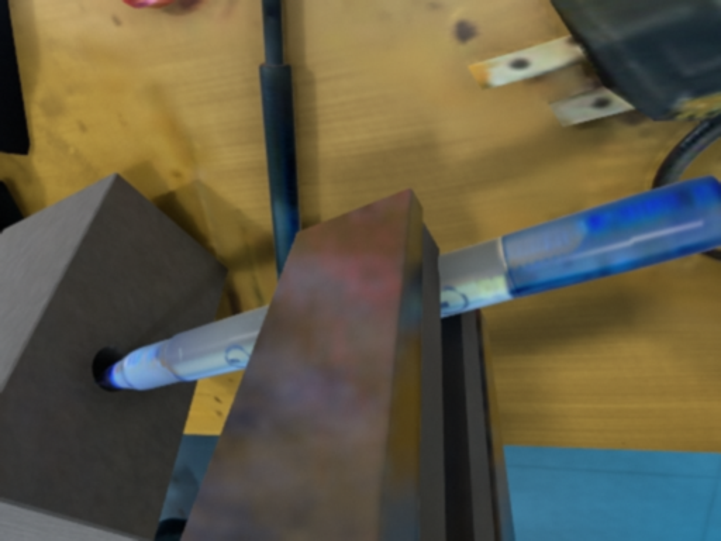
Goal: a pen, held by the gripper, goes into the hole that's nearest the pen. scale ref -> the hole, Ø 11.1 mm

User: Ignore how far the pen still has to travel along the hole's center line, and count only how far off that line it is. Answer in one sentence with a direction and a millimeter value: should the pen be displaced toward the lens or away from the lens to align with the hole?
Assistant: It should be displaced 5.8 mm away from the lens.
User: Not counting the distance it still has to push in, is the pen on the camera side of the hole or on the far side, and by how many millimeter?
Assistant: On the camera side, 5.8 mm.
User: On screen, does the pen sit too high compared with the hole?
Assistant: No
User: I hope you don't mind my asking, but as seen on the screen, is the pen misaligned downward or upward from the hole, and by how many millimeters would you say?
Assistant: Downward, 1.9 mm
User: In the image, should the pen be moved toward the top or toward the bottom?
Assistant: Top
